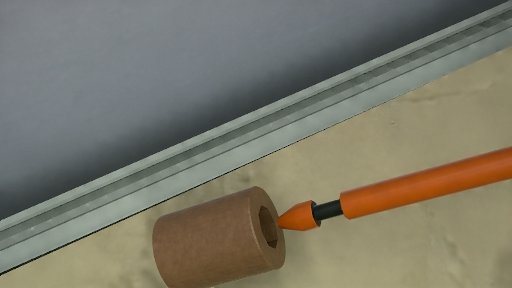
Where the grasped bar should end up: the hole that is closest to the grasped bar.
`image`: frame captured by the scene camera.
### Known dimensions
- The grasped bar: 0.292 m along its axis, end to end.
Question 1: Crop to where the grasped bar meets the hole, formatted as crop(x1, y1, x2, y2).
crop(230, 148, 370, 288)
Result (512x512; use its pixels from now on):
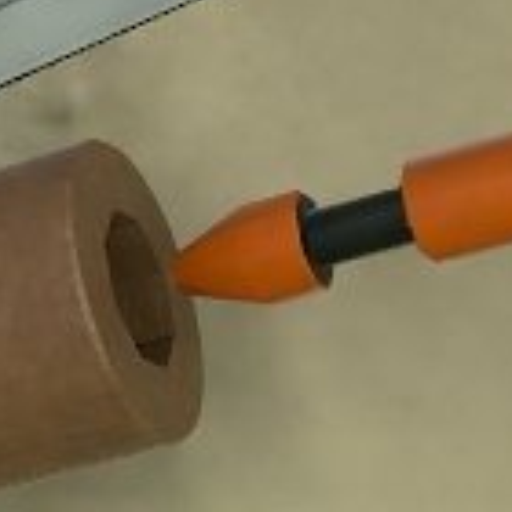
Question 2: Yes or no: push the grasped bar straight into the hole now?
Yes. It's lined up and straight, so guide it straight in.
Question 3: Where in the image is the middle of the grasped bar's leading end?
(177, 275)
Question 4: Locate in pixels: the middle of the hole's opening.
(140, 288)
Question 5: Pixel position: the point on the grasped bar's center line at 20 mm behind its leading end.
(376, 223)
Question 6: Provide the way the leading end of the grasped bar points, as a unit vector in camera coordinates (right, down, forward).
[-0.89, 0.28, 0.35]
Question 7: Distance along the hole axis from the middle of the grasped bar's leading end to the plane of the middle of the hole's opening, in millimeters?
3.9 mm
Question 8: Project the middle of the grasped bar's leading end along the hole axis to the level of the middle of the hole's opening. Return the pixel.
(140, 286)
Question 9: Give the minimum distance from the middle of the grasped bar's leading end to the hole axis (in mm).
0.3 mm
